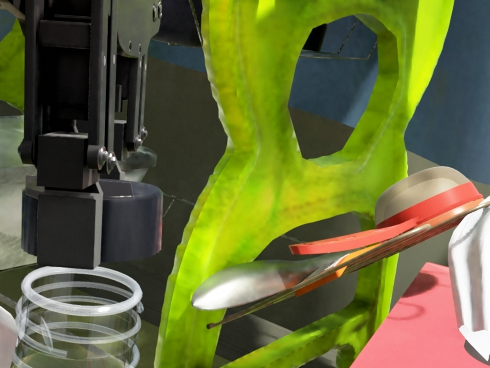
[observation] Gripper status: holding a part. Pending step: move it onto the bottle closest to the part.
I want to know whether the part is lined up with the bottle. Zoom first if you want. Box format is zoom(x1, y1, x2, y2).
zoom(0, 118, 250, 368)
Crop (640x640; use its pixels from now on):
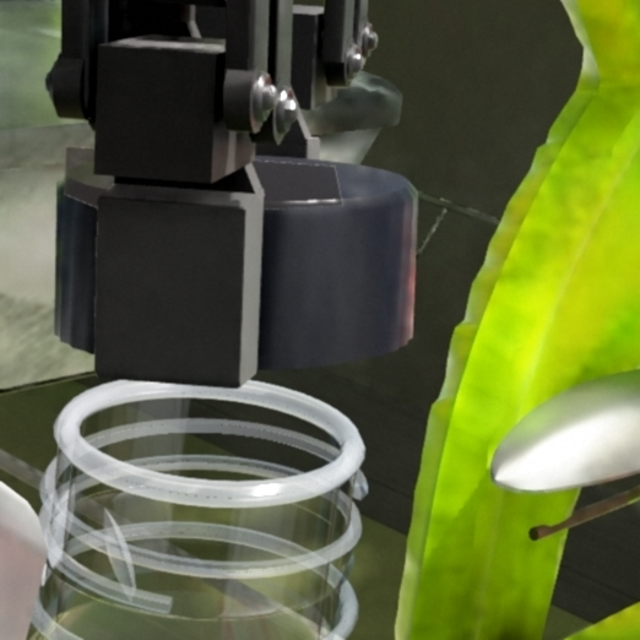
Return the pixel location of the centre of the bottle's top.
(213, 425)
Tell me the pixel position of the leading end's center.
(236, 329)
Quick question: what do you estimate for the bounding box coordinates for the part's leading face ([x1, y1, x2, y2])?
[54, 295, 412, 370]
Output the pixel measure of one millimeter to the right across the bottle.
9.3
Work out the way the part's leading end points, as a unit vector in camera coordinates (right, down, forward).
[-0.05, 0.99, 0.13]
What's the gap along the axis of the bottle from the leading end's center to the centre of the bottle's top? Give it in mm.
7.5 mm
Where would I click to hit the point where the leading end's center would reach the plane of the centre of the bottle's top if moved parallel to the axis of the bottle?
(229, 391)
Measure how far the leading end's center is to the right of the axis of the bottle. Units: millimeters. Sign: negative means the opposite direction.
1.3
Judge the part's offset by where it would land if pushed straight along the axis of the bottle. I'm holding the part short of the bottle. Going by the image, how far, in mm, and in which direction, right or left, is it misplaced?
1.3 mm, right
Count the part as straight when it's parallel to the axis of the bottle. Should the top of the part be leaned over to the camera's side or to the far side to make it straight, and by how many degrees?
To the camera's side, 6 degrees.
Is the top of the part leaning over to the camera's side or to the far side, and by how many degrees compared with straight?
To the far side, 6 degrees.
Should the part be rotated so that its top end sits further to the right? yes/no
yes
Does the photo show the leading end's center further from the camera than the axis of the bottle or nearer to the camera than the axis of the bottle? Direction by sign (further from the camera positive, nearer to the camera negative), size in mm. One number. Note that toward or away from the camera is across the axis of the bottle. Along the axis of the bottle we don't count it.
11.2
